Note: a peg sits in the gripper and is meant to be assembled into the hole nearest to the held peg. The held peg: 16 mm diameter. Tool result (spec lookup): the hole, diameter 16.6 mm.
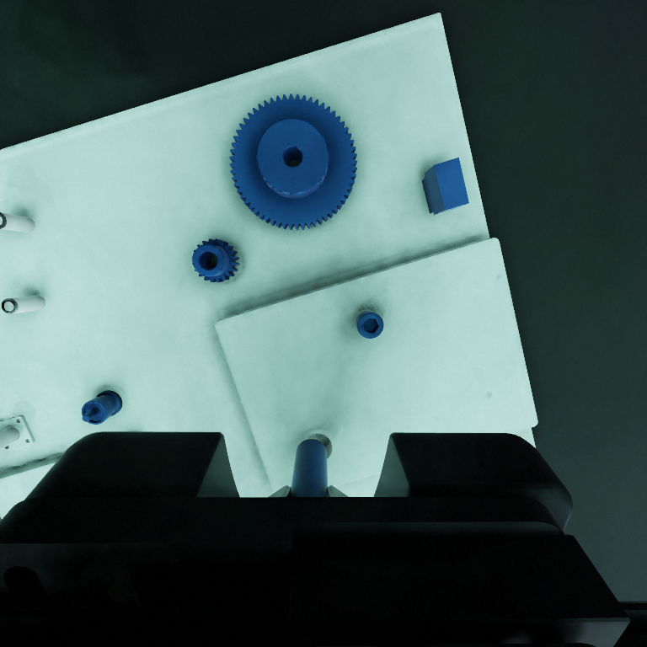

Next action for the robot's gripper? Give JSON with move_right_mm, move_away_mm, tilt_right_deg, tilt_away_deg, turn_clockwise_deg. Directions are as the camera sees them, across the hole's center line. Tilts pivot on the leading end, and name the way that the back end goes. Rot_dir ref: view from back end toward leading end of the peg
{"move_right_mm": 2.8, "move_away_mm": 2.1, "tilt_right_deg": 1, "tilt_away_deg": 0, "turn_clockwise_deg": 0}
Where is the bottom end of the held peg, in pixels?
(311, 453)
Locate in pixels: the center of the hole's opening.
(316, 448)
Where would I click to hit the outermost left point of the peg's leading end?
(295, 453)
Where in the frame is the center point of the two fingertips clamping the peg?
(306, 494)
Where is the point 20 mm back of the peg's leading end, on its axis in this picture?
(310, 474)
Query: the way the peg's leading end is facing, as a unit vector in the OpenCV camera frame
[-0.01, -0.15, 0.99]
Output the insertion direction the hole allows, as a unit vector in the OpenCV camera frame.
[-0.03, -0.15, 0.99]
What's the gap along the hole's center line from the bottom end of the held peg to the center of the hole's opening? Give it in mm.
9 mm
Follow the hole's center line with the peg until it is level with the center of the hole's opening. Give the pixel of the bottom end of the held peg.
(311, 444)
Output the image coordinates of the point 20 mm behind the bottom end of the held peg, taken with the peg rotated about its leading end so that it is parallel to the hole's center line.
(311, 475)
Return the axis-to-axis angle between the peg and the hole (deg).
1
